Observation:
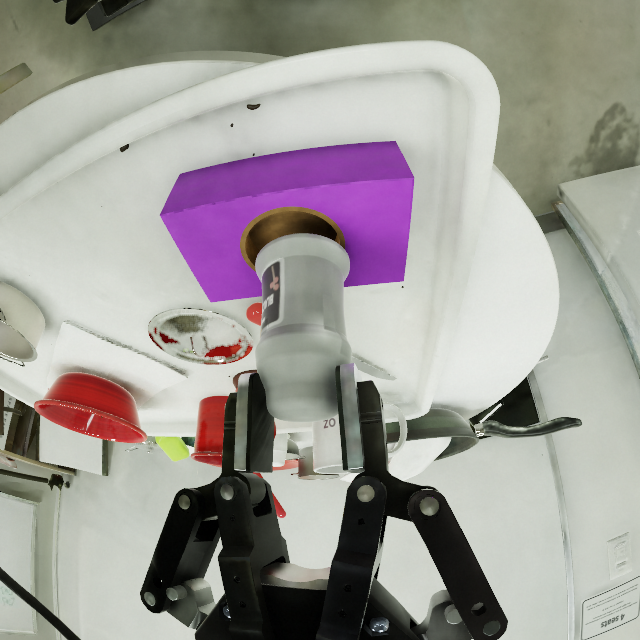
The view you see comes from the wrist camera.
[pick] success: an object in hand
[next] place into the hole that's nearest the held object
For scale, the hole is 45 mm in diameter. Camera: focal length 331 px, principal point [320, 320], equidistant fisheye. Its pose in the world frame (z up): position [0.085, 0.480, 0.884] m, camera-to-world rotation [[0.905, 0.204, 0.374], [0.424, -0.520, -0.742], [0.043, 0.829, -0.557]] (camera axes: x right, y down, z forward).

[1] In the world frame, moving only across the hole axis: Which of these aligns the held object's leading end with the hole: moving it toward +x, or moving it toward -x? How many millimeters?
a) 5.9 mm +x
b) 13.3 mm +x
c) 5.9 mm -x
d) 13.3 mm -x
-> c
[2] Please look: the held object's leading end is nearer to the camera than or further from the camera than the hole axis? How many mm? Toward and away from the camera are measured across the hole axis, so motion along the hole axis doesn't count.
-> further, 4.0 mm
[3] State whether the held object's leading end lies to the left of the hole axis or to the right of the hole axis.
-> right
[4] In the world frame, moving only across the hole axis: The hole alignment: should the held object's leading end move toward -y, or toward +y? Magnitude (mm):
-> +y, 1.9 mm
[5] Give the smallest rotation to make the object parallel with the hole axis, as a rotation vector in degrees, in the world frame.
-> [-5, -2, 0]
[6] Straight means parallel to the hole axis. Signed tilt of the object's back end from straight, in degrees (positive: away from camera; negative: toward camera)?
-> +5°
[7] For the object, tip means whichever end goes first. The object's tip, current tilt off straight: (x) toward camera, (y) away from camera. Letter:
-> x
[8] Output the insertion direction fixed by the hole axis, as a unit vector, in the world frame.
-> [0.00, 0.00, -1.00]
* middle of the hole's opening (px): [292, 248]
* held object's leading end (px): [302, 264]
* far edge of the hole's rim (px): [293, 279]
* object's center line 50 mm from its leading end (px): [303, 364]
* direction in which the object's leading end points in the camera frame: [-0.03, -0.88, 0.48]
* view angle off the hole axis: 44°
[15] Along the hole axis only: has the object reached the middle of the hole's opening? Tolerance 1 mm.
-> no
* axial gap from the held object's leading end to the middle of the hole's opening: 6.6 mm
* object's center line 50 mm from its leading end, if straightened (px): [304, 360]
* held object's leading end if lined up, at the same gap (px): [292, 258]
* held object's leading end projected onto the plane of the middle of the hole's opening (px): [302, 254]
